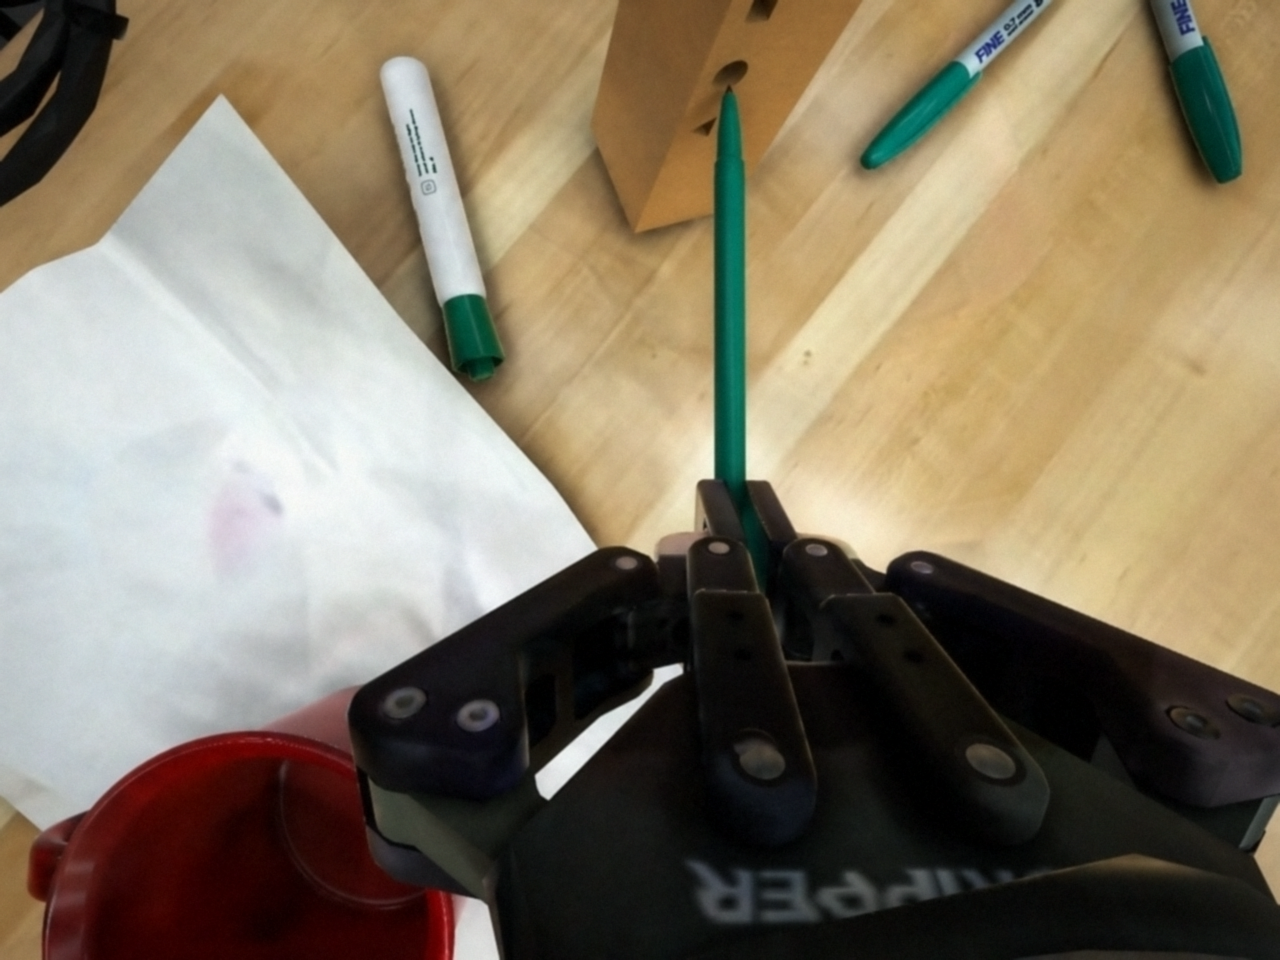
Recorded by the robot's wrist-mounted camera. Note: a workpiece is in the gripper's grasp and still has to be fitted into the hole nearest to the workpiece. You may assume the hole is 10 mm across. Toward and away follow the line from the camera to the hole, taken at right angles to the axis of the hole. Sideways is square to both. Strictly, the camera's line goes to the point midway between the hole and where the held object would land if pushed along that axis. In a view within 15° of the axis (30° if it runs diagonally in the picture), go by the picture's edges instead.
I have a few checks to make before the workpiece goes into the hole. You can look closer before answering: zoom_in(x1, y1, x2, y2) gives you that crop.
zoom_in(680, 20, 860, 200)
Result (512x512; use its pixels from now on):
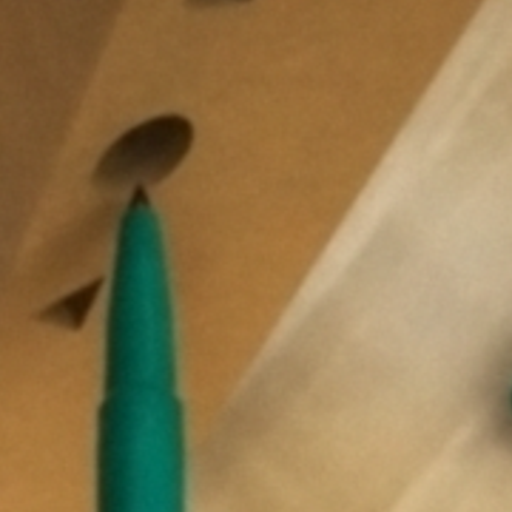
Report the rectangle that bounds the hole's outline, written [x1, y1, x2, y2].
[91, 115, 193, 199]
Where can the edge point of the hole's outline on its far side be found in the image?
(154,186)
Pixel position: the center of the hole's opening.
(142,158)
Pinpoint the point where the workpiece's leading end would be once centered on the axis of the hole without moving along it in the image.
(143,160)
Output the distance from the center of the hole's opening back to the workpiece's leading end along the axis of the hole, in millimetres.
0
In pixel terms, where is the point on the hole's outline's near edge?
(130,129)
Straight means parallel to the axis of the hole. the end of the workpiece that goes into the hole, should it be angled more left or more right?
left
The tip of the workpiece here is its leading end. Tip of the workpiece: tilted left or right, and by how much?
Right by 21°
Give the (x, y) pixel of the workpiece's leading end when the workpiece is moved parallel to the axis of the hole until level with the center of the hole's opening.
(138,182)
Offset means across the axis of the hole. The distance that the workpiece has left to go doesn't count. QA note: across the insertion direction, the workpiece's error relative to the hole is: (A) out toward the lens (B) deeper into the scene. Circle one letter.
B
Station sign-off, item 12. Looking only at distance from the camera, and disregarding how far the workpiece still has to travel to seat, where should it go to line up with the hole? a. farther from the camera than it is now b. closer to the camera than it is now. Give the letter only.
b
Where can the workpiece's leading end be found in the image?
(139,184)
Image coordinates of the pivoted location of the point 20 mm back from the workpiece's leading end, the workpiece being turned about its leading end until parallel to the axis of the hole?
(220,373)
